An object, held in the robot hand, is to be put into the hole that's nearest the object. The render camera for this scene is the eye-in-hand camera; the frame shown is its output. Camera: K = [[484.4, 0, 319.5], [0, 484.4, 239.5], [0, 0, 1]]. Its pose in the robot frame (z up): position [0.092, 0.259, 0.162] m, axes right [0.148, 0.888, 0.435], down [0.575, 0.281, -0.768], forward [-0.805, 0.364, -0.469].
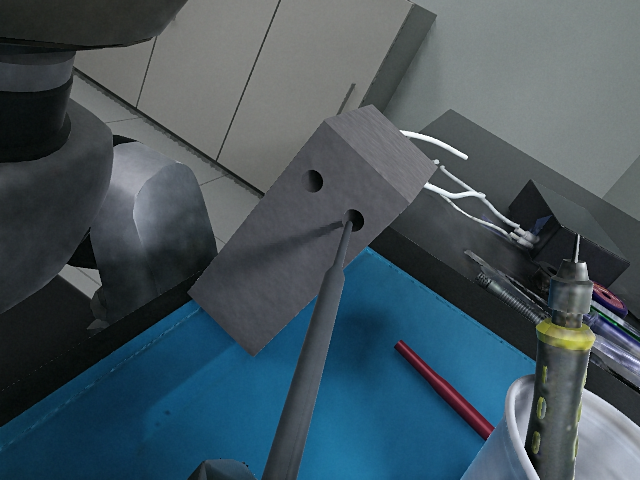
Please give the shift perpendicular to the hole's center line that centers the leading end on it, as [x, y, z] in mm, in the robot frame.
[0.0, 0.0, 0.1]
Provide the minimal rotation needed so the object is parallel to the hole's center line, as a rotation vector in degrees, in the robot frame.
[-1, -2, -13]
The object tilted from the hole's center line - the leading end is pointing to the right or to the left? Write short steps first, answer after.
Leading end at [349, 224]
50 mm back along its center line: [324, 315]
If it were straight, that would be at [285, 285]
The difference has a component of 36.3 px to the right
At about 3.84 px/mm, that's 36.3 / 3.84 = 9.5 mm
Its back end leans asin(9.5 / 50) = 11° that way, so its leading end points to the left
Final answer: Left
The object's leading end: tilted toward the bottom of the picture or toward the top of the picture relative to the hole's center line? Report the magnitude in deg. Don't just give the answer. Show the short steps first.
Leading end at [349, 224]
50 mm back along its center line: [324, 315]
If it were straight, that would be at [285, 285]
The difference has a component of 25.4 px toward the bottom of the picture
At about 3.65 px/mm, that's 25.4 / 3.65 = 7.0 mm
Its back end leans asin(7.0 / 50) = 8° that way, so its leading end points toward the top of the picture
Final answer: Up, 8°
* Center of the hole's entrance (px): [352, 220]
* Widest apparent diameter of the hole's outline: 24 px
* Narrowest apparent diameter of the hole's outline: 21 px
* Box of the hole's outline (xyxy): [341, 209, 364, 231]
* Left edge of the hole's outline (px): [341, 219]
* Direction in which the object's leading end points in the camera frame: [0.17, -0.47, 0.86]
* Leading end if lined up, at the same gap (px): [349, 224]
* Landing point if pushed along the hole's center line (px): [352, 220]
